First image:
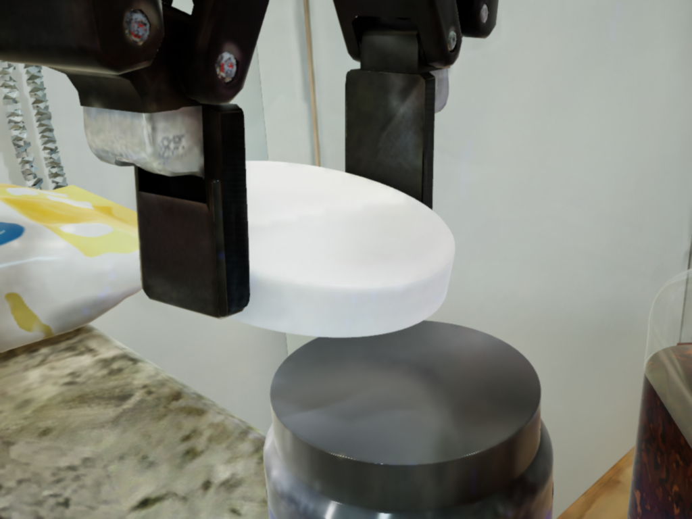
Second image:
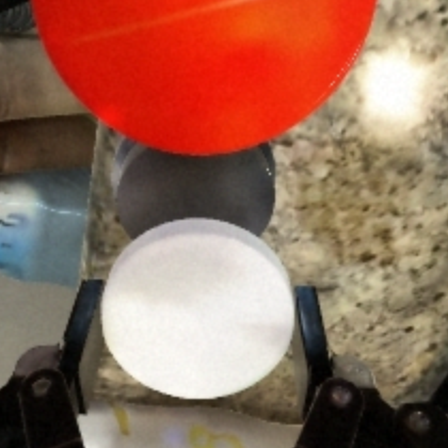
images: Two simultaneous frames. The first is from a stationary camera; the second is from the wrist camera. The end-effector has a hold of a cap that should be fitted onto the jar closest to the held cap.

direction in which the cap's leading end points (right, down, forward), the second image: [0.01, -0.37, 0.93]
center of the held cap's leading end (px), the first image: [301, 259]
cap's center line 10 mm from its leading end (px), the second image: [197, 320]
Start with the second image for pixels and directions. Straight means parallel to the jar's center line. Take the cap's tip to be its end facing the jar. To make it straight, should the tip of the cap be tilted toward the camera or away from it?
The tip should be tilted 12° toward the camera.
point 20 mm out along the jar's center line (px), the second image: [200, 240]
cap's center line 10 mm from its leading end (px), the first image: [307, 218]
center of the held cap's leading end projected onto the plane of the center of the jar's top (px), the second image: [195, 259]
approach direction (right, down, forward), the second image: [-0.08, -0.55, 0.83]
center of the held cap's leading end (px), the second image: [198, 303]
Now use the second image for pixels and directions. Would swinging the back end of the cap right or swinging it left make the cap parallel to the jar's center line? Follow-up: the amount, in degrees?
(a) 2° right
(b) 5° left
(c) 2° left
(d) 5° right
d
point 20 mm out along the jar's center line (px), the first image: [400, 297]
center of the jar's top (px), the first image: [403, 380]
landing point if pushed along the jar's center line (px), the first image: [309, 350]
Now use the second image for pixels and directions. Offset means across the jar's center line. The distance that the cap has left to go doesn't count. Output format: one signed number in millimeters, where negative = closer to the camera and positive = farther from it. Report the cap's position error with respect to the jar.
26
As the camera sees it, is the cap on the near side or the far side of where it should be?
the far side
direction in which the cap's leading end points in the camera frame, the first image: [-0.17, 0.89, 0.42]
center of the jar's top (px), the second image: [196, 205]
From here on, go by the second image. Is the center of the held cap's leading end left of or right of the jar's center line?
left
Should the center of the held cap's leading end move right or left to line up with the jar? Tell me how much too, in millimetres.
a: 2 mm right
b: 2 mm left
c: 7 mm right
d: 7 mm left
a
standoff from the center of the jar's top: 23 mm
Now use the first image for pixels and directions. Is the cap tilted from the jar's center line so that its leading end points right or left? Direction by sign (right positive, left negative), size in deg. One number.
-13
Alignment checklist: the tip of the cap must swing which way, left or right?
right
